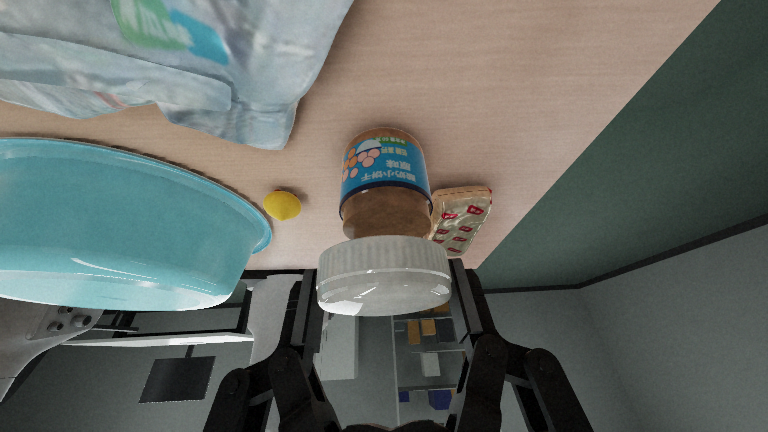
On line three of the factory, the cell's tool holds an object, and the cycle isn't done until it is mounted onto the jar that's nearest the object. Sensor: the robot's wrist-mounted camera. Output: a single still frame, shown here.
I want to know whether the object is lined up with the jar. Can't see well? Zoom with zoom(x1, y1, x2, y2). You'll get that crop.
zoom(280, 110, 560, 390)
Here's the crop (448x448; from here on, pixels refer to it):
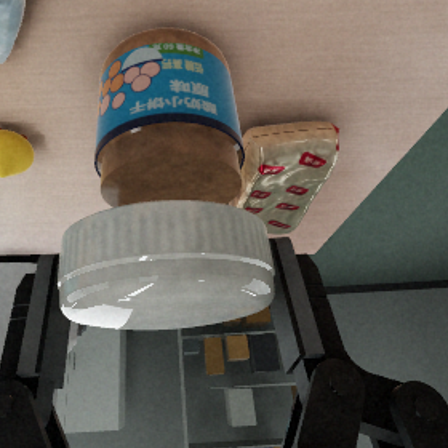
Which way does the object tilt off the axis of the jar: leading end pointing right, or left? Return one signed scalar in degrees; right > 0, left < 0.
-1
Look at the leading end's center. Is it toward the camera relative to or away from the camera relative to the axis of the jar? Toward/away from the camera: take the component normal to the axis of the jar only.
Toward
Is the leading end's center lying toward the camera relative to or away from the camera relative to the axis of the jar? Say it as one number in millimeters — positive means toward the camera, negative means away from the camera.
21.9
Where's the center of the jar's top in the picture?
(171, 191)
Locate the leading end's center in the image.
(164, 241)
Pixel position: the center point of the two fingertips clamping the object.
(165, 255)
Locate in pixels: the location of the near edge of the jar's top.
(170, 153)
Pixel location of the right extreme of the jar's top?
(241, 188)
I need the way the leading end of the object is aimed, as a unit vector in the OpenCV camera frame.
[-0.06, -0.87, 0.49]
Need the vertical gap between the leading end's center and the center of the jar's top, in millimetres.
30.5 mm
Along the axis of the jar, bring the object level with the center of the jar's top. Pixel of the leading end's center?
(161, 167)
